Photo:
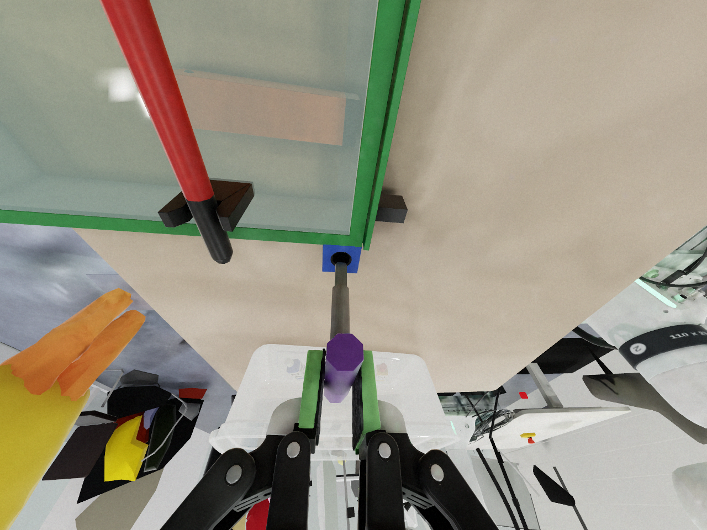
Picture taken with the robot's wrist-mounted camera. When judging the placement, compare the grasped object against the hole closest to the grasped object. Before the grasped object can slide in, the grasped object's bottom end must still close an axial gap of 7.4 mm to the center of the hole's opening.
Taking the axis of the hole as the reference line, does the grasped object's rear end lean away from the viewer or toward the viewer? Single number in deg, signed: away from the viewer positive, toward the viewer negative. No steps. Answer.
6
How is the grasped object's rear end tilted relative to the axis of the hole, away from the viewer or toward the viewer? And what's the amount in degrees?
away, 6 deg
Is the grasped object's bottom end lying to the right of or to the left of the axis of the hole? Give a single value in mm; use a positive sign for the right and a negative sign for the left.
0
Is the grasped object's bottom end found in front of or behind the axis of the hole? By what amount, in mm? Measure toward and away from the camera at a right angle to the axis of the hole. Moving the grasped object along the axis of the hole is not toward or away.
in front, 2 mm
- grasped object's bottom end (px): (340, 264)
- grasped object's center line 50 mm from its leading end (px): (340, 330)
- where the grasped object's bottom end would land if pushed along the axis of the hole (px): (340, 258)
